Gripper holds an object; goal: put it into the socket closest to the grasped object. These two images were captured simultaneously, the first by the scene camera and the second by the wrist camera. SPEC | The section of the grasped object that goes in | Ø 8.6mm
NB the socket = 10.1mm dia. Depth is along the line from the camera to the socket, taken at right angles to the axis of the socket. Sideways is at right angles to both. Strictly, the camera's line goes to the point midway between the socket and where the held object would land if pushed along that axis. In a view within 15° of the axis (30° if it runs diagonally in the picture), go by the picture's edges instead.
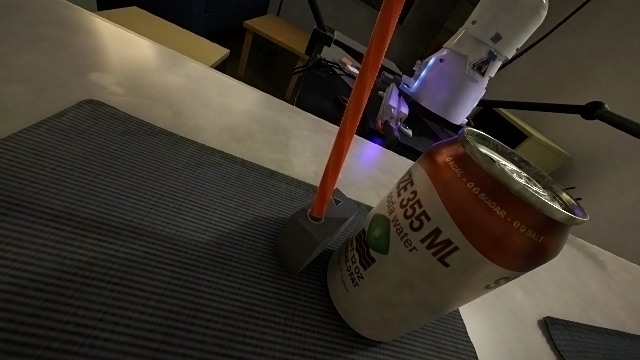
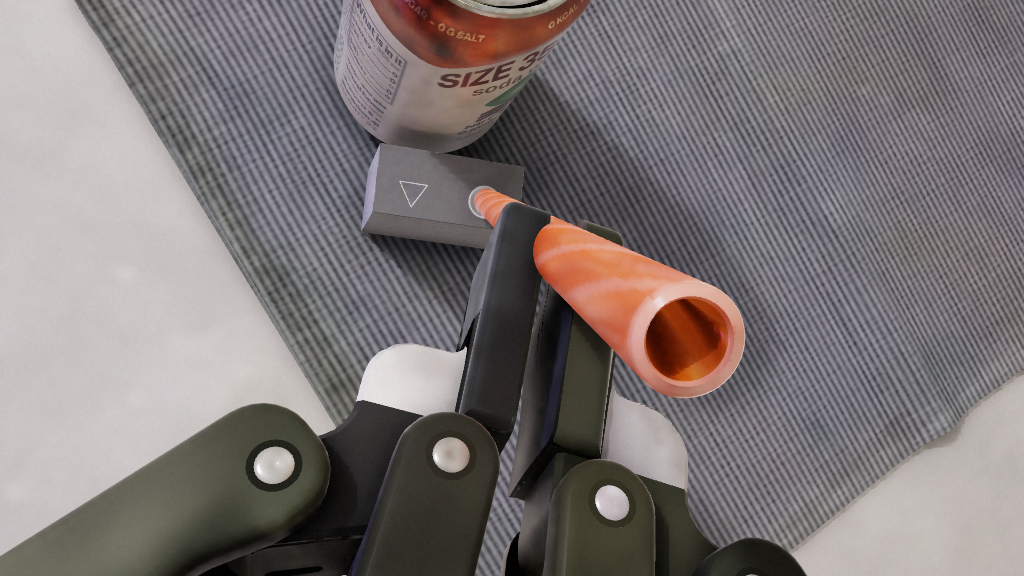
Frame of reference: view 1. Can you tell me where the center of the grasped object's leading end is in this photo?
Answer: [316, 213]

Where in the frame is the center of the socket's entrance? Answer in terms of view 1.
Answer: [315, 215]

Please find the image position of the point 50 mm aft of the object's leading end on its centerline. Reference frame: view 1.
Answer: [345, 135]

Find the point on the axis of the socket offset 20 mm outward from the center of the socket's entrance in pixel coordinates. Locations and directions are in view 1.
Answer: [330, 194]

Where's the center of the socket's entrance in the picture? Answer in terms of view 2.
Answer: [484, 202]

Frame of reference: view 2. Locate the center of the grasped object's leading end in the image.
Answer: [486, 201]

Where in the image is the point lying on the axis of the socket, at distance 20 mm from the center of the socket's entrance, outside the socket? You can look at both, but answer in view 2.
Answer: [499, 189]

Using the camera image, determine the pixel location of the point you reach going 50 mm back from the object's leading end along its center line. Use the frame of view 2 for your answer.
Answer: [498, 209]

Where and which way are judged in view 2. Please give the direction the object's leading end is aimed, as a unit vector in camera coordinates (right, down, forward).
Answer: [-0.09, -0.14, 0.99]

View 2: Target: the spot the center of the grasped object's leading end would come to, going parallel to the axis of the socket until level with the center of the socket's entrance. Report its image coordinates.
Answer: [485, 202]

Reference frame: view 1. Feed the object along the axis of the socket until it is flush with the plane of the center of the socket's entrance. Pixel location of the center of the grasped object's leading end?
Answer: [315, 215]

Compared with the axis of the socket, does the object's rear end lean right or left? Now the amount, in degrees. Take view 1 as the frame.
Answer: Left, 12°

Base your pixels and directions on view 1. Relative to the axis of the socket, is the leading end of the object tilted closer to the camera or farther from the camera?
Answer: Closer

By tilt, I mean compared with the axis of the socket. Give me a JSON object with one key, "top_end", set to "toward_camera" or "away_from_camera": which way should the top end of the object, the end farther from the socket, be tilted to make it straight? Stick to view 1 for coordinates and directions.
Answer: {"top_end": "toward_camera"}

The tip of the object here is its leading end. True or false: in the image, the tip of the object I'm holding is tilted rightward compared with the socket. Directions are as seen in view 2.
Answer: True
